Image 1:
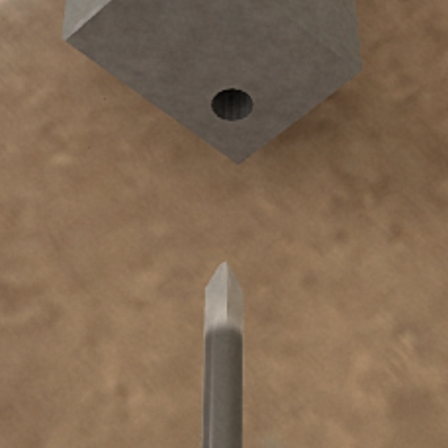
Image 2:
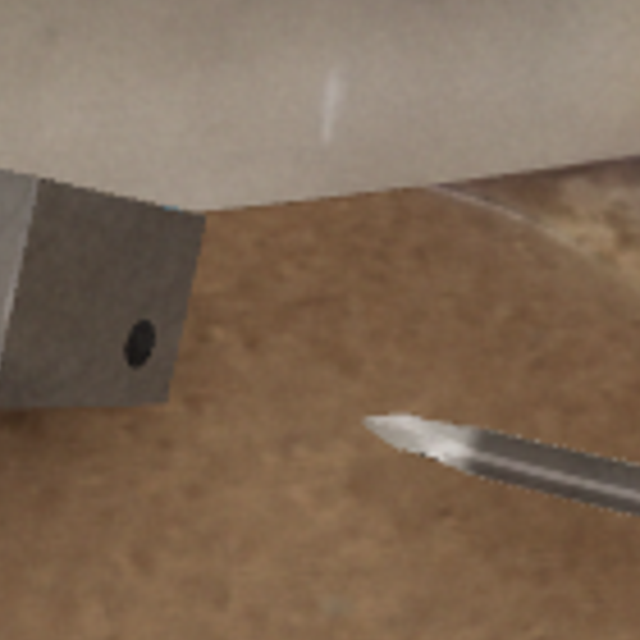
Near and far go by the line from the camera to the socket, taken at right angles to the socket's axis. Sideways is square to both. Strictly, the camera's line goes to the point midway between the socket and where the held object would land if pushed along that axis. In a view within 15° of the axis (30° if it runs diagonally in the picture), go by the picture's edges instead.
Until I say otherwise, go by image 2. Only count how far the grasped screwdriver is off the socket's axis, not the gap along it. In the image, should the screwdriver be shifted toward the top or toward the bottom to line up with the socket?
Toward the top
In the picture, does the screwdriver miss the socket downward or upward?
It misses downward in the picture.
